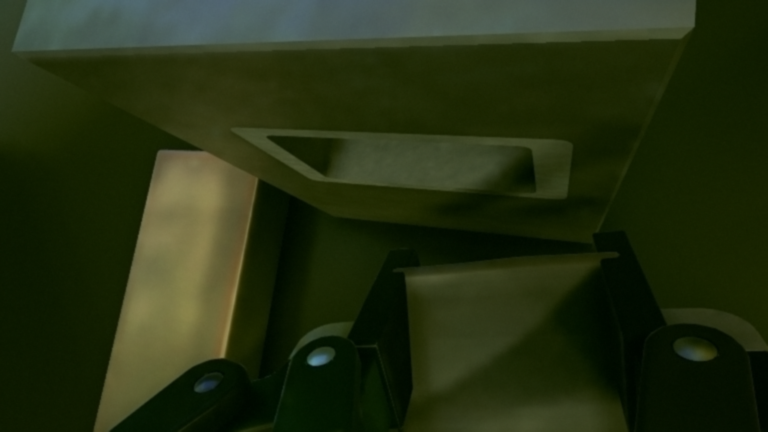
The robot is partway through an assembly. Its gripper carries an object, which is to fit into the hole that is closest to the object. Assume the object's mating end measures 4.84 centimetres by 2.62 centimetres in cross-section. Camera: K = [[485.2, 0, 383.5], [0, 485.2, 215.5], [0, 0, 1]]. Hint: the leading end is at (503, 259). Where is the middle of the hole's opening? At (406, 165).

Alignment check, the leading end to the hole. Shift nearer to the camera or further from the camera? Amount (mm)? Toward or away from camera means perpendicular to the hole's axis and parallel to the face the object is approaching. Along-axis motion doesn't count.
13.7 mm nearer
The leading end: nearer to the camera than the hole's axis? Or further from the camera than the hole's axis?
further
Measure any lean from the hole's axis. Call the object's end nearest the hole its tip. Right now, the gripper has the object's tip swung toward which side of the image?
Left
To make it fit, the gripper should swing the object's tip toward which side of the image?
Right
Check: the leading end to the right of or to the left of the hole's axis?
right
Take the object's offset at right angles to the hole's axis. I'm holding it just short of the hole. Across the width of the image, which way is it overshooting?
To the right.
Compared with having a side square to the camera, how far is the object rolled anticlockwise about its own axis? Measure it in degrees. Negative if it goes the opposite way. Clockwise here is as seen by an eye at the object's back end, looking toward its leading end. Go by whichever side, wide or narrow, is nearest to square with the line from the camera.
5
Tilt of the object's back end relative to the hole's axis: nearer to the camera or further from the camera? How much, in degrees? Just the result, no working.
3 degrees further
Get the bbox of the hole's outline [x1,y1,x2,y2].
[262, 135, 537, 193]
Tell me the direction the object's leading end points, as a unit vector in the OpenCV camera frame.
[-0.04, -0.99, 0.15]
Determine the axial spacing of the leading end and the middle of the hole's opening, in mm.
15.7
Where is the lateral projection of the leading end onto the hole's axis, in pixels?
(395, 236)
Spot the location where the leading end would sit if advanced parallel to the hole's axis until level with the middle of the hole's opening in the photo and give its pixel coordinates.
(511, 194)
